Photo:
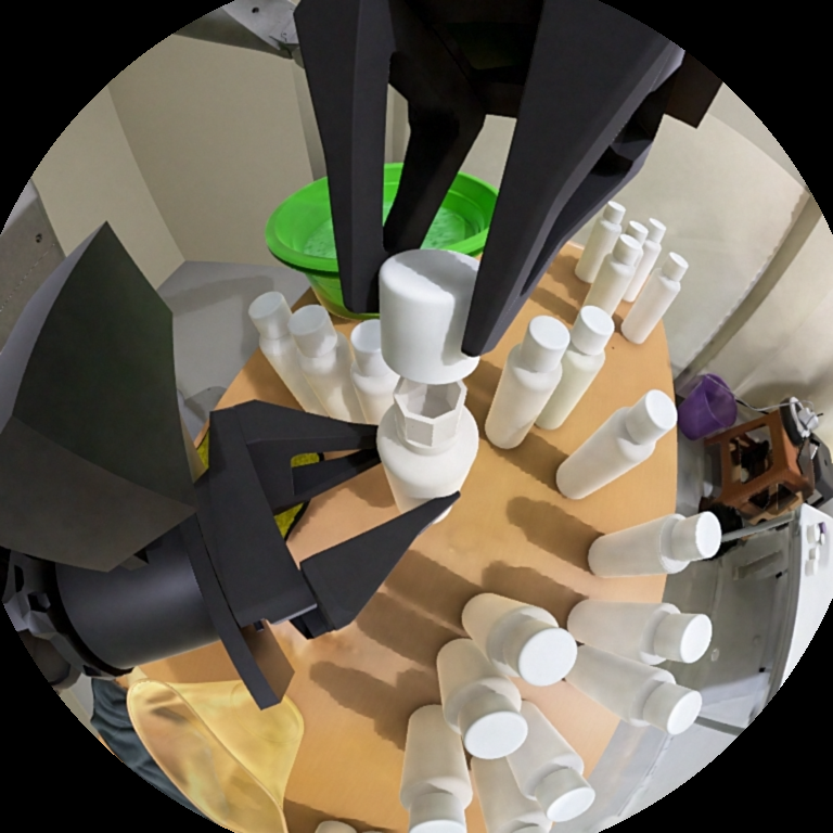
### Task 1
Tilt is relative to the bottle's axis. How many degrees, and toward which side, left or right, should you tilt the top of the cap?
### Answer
3.1 degrees, left

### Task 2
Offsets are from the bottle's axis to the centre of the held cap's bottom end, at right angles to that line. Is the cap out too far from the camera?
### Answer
Yes

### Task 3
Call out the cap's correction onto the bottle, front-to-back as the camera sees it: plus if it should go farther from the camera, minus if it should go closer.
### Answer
-6.5 mm

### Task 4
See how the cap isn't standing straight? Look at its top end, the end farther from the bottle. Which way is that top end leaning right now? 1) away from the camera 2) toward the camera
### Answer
1

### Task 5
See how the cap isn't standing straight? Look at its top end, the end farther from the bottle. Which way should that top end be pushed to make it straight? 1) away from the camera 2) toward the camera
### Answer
2

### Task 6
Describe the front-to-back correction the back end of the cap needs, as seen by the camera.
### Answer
Leaning toward the camera
